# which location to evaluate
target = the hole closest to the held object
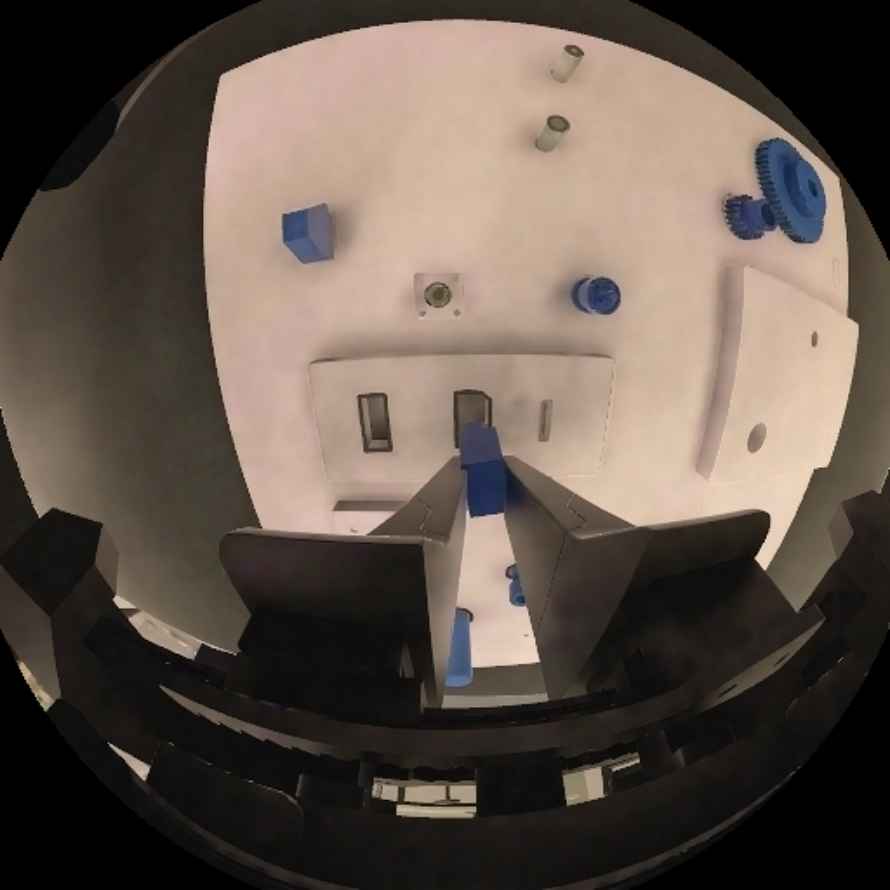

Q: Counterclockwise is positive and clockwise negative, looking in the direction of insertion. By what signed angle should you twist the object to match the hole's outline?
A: -9°
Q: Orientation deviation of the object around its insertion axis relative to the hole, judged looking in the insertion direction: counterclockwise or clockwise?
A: counterclockwise
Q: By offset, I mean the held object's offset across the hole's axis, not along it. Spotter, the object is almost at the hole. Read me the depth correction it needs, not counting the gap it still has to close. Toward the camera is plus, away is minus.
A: +6.0 mm
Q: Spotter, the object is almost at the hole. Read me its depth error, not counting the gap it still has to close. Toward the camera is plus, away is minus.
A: -6.0 mm
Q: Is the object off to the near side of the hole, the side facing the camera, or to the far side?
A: far
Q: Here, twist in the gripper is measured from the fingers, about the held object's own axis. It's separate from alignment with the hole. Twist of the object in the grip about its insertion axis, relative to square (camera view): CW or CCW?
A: CCW
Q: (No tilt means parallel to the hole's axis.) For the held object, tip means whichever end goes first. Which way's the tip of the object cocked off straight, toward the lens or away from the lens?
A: Toward
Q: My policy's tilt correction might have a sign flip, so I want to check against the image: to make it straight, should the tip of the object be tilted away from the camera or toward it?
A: The tip should be tilted away from the camera.
